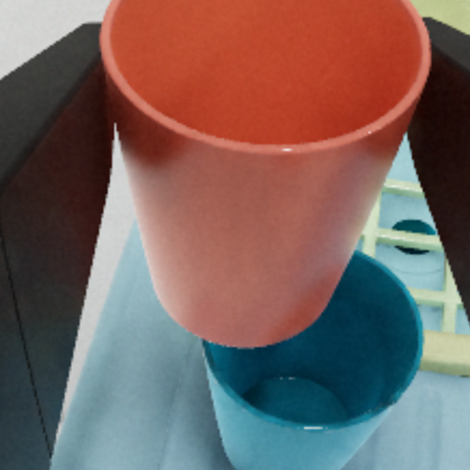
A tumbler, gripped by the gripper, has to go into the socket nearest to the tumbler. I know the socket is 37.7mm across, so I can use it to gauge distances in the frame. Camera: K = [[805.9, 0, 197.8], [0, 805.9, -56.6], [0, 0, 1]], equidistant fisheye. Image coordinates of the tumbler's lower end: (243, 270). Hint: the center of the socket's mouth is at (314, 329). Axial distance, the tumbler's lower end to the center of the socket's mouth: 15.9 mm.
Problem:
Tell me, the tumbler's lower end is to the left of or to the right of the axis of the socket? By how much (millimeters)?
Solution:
14 mm left
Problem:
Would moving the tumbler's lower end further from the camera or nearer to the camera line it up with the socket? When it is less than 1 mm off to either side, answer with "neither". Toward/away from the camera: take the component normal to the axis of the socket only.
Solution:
neither
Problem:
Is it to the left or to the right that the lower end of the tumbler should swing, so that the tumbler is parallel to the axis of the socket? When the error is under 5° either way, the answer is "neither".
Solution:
neither
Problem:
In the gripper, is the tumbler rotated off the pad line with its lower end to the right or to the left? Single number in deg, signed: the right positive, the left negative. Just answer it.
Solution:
-1.2
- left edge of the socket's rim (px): (209, 315)
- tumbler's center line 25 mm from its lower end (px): (253, 176)
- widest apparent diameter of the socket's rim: 209 px
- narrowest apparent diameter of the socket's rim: 176 px
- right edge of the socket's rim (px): (418, 339)
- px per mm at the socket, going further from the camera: 4.7
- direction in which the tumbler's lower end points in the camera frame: [-0.02, 0.84, 0.55]
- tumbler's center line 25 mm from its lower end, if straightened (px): (250, 178)
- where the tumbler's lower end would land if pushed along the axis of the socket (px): (239, 316)
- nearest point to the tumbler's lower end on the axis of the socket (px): (324, 284)
